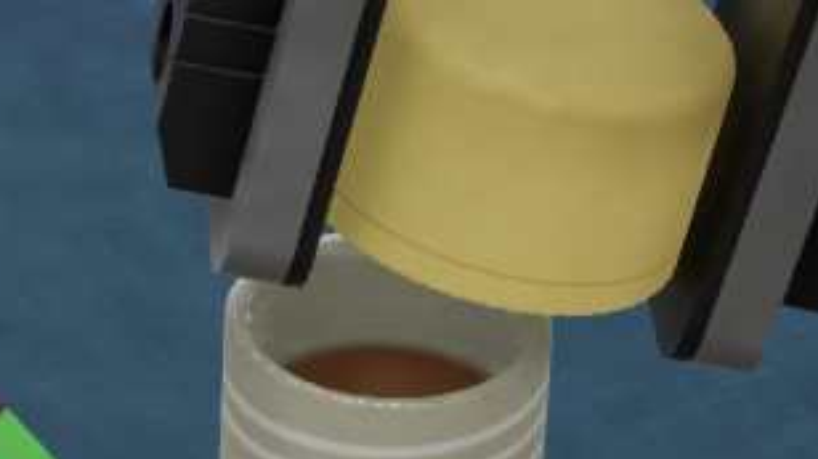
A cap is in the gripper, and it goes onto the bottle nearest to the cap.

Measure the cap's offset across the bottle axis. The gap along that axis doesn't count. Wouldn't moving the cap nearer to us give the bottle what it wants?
Yes
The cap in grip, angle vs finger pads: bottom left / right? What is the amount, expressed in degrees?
0.0°
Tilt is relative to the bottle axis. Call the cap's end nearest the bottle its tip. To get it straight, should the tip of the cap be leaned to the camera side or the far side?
Lean it 3.3° to the far side.
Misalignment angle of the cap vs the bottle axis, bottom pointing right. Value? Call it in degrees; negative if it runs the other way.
-12.4
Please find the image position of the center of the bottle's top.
(389, 316)
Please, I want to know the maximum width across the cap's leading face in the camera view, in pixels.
394 px
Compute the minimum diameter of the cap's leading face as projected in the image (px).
181 px
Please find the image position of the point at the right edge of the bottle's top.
(554, 325)
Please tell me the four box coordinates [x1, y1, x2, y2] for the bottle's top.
[224, 230, 551, 407]
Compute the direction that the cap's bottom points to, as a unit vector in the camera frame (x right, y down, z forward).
[-0.26, 0.82, 0.51]
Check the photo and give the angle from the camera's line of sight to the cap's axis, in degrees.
62.5°
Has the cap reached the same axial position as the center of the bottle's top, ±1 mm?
no
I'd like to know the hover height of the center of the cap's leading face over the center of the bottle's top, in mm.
8.5 mm
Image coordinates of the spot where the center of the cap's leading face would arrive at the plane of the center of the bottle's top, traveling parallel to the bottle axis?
(481, 302)
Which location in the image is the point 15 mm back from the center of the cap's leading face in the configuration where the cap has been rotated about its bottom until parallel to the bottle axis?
(496, 44)
